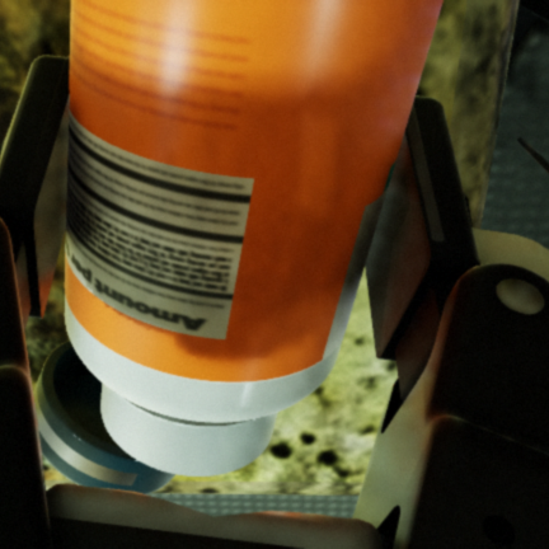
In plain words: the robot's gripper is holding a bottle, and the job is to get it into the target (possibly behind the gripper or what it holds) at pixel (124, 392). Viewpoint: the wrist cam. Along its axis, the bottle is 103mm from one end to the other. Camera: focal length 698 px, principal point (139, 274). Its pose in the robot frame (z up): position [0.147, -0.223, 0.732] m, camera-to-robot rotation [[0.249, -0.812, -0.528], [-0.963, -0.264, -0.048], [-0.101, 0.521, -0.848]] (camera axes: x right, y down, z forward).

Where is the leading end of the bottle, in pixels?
(187, 408)
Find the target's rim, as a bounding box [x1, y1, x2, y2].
[53, 340, 193, 451]
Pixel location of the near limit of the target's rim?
(97, 438)
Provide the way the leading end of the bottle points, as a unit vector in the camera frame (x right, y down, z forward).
[-0.08, 0.84, 0.54]
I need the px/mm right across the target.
4.2
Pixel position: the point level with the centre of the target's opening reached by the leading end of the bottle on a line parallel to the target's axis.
(154, 466)
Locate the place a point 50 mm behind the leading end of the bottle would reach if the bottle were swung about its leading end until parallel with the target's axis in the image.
(304, 200)
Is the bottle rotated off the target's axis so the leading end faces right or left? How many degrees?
right, 15 degrees
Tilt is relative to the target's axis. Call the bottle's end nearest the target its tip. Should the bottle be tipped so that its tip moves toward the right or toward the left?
Its tip should move toward the left.
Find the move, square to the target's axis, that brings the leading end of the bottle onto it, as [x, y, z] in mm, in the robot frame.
[1.0, 9.3, -19.4]
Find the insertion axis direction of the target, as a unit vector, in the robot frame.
[-0.99, 0.10, 0.00]
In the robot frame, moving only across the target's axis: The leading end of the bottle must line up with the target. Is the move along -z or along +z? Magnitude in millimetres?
-z, 19 mm
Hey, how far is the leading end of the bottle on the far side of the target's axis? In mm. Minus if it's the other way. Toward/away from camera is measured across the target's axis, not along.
-17
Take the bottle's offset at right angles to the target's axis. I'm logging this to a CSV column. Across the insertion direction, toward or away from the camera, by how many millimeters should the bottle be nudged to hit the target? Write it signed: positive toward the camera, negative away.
-17
